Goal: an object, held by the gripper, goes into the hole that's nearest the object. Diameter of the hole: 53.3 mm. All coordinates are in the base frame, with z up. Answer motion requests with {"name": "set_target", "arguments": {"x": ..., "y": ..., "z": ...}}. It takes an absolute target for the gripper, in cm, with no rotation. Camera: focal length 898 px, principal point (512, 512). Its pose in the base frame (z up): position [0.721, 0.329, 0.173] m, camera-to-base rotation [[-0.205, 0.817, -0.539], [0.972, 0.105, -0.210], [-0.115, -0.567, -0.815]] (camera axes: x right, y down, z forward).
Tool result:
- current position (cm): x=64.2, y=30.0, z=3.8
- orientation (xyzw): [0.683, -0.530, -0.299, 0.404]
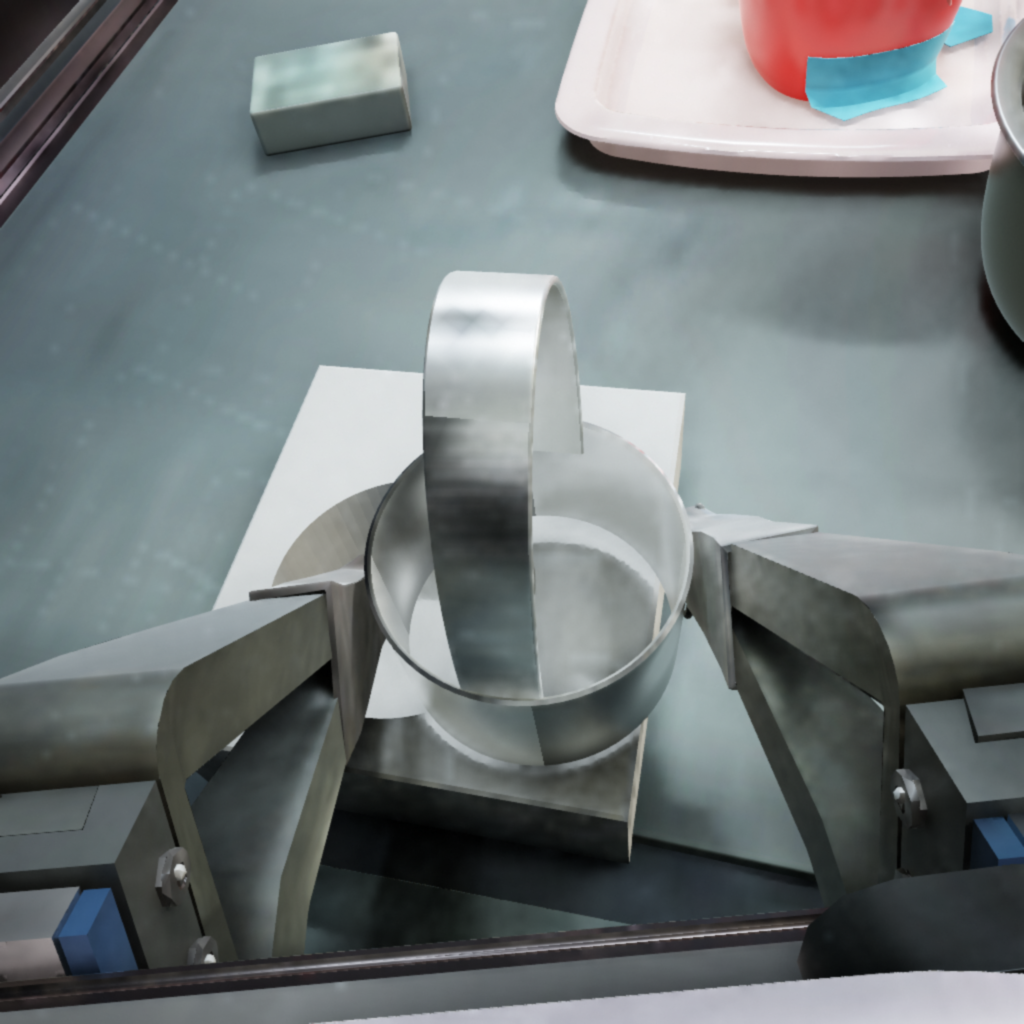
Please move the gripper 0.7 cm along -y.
{"name": "set_target", "arguments": {"x": 64.2, "y": 29.3, "z": 3.8}}
